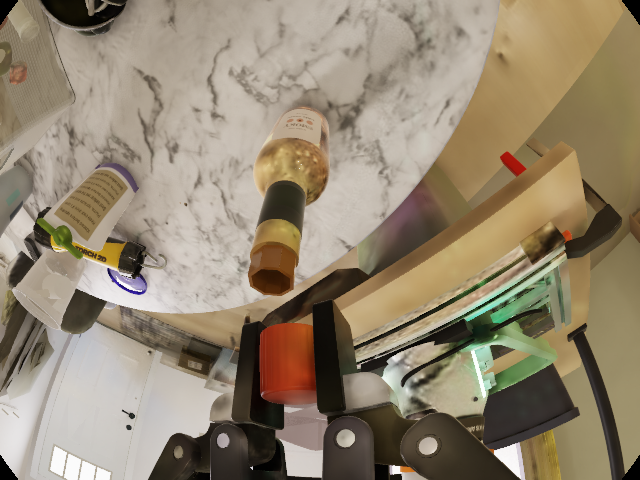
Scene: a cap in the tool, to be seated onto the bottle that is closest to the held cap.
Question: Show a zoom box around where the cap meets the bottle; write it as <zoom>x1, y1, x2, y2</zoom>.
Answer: <zoom>220, 240, 400, 420</zoom>
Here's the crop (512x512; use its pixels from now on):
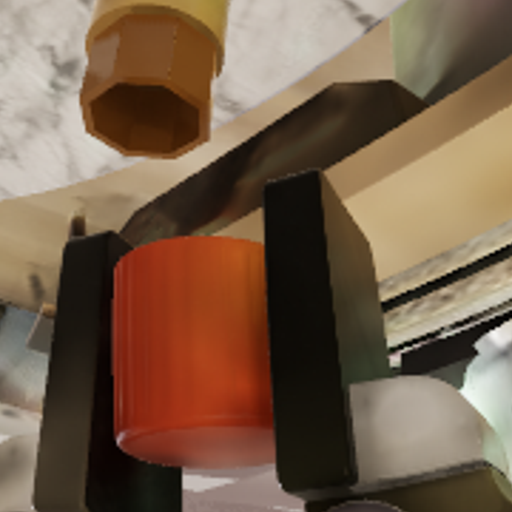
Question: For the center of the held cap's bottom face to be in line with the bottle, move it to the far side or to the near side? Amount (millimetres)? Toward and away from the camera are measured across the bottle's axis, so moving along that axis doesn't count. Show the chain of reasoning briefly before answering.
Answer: Leading end at (210, 280), bottle at (146, 120)
Gap along the axis ≈ 21.5 mm
Pushed straight on, it lands at (220, 140)
Its miss has a component of 10.8 px to the far side
Scale that way ≈ 4.41 px/mm
Offset = 10.8 / 4.41 = 2.4 mm
Answer: Near side, 2.4 mm
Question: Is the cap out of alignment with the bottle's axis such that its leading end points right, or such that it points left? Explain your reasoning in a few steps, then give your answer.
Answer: Leading end at (210, 280)
20 mm back along its center line: (210, 437)
If it were straight, that would be at (200, 437)
The difference has a component of 10.2 px right
At about 9.2 px/mm, that's 10.2 / 9.2 = 1.1 mm
Its back end leans asin(1.1 / 20) = 3° that way, so its leading end points left
Answer: Left
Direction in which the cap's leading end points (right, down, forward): [-0.05, -0.67, 0.74]
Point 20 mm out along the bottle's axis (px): (126, 249)
